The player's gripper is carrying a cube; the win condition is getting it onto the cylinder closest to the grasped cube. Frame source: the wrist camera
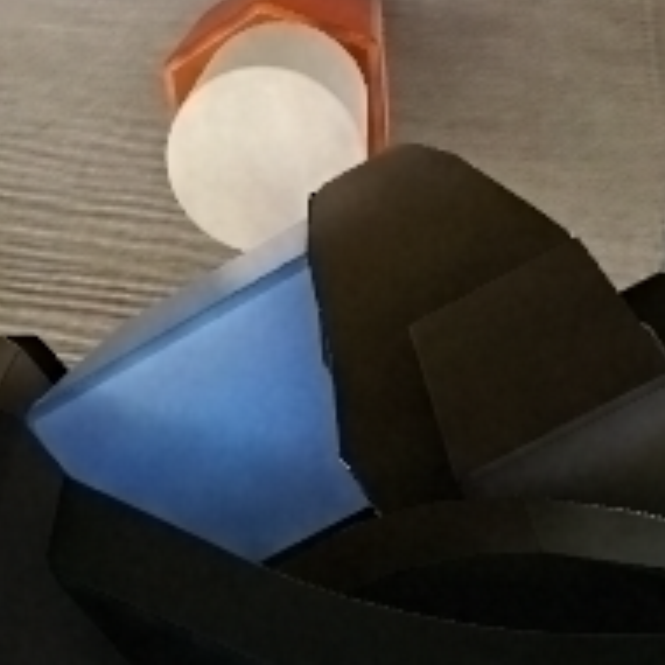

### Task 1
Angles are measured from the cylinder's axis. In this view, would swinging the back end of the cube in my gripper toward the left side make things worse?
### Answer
Yes
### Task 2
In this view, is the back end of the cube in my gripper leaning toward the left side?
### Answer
Yes
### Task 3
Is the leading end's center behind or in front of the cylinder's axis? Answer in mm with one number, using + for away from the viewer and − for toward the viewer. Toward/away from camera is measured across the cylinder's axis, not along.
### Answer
9
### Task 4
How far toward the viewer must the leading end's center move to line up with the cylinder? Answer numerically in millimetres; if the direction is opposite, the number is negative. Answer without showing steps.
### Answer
9
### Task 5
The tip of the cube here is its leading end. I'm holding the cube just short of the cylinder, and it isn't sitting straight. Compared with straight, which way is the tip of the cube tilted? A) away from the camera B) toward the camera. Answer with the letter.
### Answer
A
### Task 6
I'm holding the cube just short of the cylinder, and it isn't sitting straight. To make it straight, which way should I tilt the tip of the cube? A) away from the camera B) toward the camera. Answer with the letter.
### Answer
B
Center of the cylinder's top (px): (264, 164)
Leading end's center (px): (288, 372)
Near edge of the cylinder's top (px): (285, 68)
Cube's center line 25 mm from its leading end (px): (254, 462)
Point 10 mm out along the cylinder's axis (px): (256, 191)
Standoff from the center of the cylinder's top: 37 mm
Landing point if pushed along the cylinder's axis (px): (310, 232)
